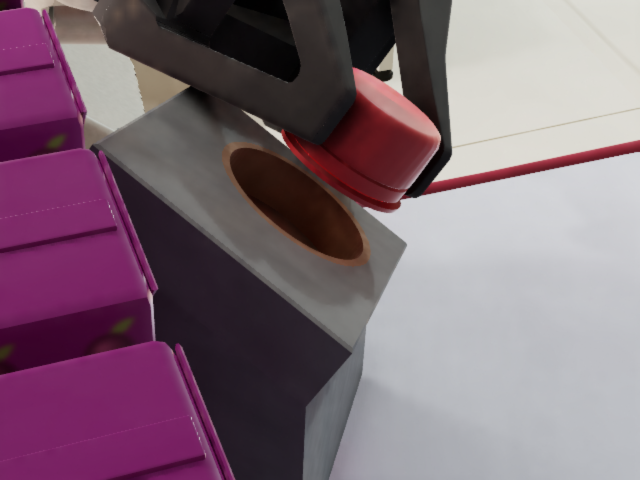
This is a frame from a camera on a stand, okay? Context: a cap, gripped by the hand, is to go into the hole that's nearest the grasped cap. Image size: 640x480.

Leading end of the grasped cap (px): (338, 170)
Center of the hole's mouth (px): (297, 202)
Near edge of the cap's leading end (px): (326, 185)
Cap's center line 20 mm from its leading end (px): (388, 101)
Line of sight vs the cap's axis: 75°
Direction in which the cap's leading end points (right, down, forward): [-0.56, 0.77, 0.31]
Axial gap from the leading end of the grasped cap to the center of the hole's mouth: 12.6 mm
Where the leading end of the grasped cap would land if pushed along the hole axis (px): (307, 210)
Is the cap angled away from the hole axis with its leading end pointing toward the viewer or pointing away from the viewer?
Toward
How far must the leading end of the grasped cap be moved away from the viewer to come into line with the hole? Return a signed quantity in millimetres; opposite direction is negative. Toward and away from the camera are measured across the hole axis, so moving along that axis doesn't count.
0.1
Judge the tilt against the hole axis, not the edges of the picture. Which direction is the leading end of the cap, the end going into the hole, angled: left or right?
right
